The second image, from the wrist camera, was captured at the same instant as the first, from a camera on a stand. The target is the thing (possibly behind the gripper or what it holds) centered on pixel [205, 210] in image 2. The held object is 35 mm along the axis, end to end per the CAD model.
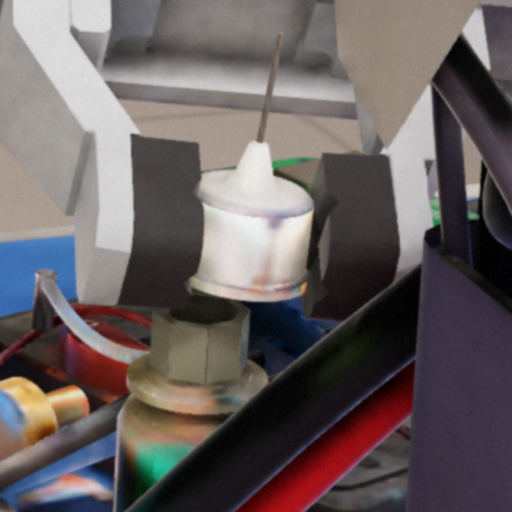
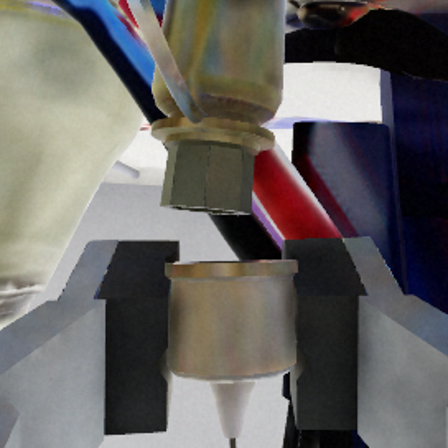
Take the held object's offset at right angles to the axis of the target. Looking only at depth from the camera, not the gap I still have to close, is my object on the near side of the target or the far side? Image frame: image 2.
It's on the far side.

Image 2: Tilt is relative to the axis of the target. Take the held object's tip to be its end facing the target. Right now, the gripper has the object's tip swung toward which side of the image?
Left

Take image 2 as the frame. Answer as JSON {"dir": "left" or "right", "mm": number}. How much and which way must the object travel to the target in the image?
{"dir": "left", "mm": 4.5}

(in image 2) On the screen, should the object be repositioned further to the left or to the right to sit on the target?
It should be repositioned further to the left.

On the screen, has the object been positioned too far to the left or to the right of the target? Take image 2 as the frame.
It has been positioned too far to the right.
